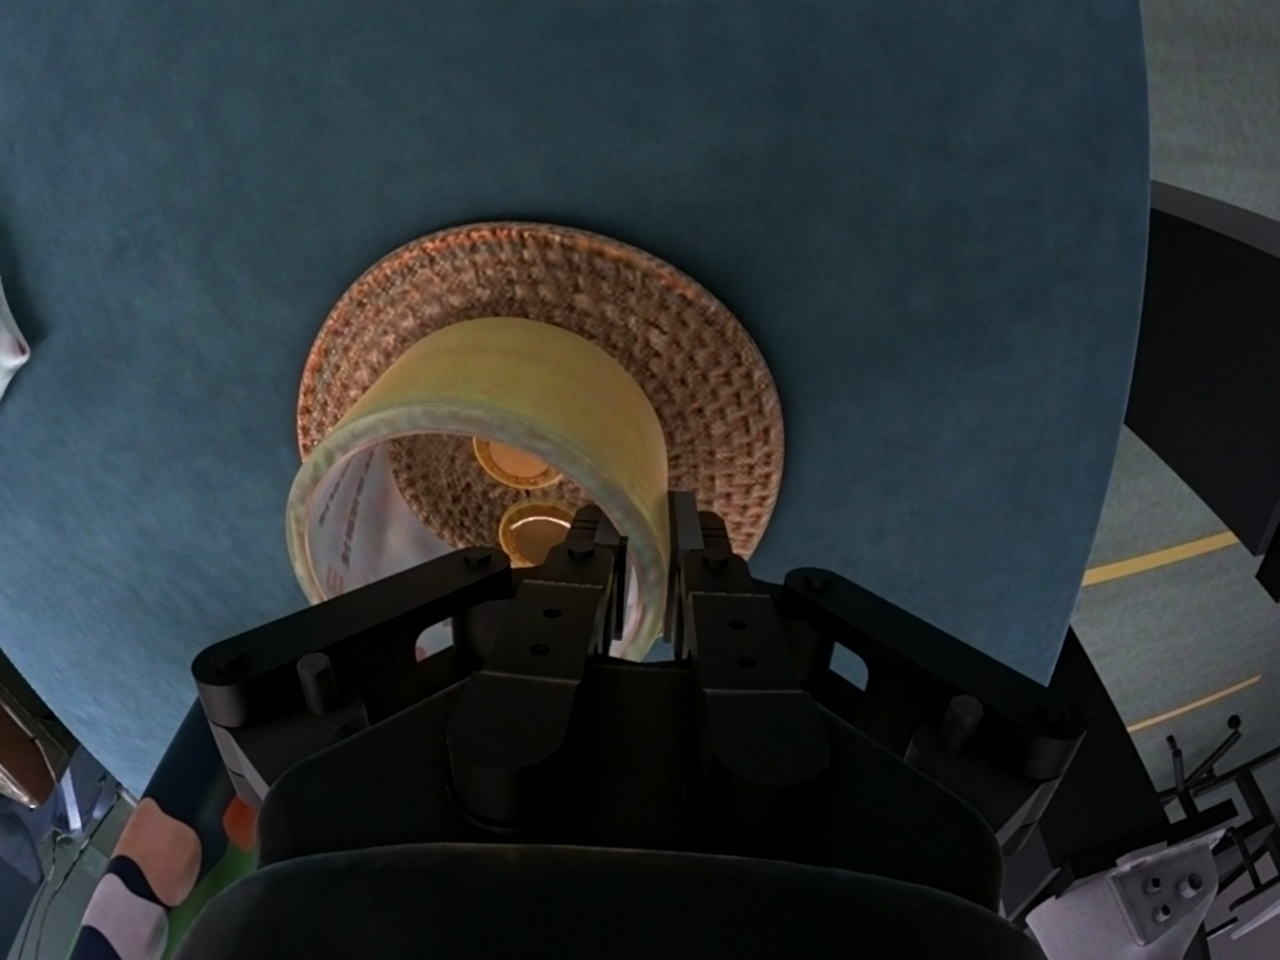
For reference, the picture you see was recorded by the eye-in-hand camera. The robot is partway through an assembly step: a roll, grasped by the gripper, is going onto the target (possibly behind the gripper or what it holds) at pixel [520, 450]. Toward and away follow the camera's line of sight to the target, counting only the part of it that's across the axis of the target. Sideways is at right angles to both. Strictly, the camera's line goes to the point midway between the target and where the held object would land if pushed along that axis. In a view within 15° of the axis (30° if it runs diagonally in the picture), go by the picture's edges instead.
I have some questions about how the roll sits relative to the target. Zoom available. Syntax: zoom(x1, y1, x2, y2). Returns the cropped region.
zoom(290, 220, 800, 730)
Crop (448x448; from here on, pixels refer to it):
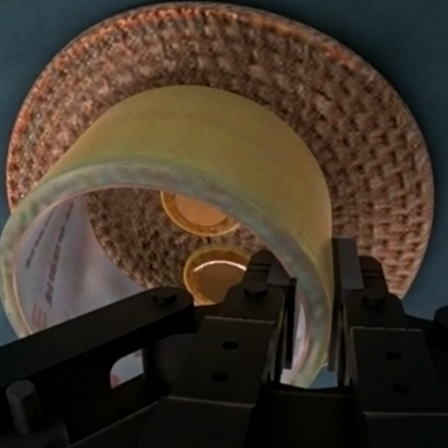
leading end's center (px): [194, 215]
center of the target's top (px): [202, 202]
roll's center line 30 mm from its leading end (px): [173, 270]
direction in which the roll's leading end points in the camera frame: [0.04, -0.53, 0.85]
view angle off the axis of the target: 33 deg
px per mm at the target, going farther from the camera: 2.6
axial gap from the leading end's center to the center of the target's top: 1.7 mm
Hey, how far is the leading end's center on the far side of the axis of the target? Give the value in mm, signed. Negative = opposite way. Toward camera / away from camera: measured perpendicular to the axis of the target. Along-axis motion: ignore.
4.9
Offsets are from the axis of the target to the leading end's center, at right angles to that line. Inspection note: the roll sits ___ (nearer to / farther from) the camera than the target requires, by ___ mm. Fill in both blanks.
Farther from, 4.9 mm
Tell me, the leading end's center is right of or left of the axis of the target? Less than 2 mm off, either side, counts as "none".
none
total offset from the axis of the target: 5.0 mm
